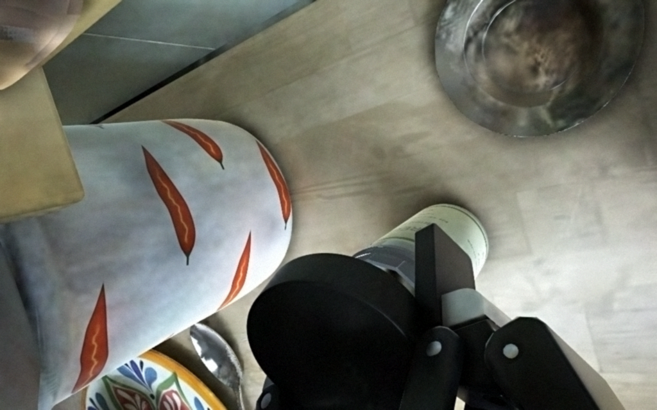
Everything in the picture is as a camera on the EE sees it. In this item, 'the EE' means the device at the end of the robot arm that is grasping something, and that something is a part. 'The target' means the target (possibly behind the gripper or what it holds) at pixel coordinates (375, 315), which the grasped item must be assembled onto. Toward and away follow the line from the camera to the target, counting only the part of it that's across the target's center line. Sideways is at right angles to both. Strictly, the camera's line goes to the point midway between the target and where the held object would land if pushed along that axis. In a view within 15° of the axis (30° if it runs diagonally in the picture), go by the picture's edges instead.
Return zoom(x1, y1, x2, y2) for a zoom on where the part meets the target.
zoom(190, 40, 560, 410)
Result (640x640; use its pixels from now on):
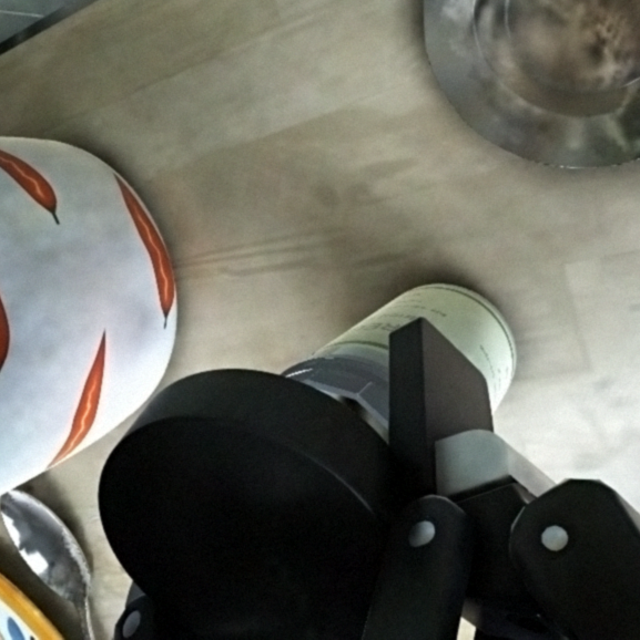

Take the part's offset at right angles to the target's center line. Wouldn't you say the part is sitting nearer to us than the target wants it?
Yes

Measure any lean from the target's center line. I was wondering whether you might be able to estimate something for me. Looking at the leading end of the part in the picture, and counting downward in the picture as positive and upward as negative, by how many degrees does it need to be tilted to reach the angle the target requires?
+14.7°
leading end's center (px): (267, 492)
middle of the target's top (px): (320, 476)
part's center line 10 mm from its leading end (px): (247, 534)
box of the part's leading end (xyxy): [134, 367, 418, 602]
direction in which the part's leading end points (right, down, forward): [0.36, -0.45, 0.82]
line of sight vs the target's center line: 35.5°
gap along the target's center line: 36 mm
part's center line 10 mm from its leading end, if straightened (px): (238, 520)
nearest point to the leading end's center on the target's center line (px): (238, 562)
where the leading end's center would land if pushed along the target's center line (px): (348, 416)
